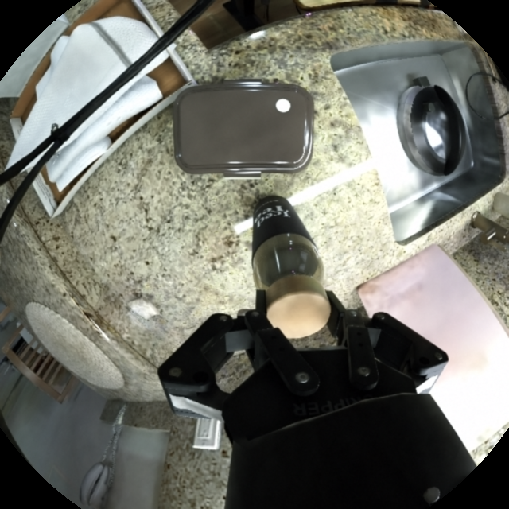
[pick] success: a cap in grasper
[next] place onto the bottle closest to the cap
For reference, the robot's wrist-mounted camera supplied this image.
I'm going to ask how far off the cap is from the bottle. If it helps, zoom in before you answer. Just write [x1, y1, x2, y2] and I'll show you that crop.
[250, 240, 350, 340]
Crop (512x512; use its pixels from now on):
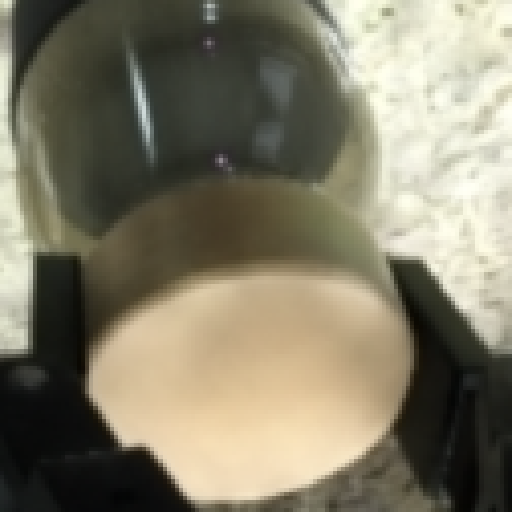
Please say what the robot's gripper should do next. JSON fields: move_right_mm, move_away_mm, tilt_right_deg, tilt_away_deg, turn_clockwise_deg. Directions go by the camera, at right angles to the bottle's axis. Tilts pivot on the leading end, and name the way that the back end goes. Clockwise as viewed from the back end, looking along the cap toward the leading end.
{"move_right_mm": 0.1, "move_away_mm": -0.5, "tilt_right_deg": 2, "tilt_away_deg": -1, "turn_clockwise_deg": 0}
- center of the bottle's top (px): [225, 280]
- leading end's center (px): [229, 302]
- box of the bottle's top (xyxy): [97, 173, 350, 371]
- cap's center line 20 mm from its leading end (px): [246, 394]
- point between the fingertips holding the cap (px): [223, 306]
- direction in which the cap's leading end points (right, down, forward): [0.03, -0.49, 0.87]
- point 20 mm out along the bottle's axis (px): [244, 365]
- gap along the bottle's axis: 4.9 mm
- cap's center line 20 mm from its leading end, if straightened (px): [249, 392]
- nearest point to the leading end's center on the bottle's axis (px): [229, 299]
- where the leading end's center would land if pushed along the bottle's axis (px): [225, 282]
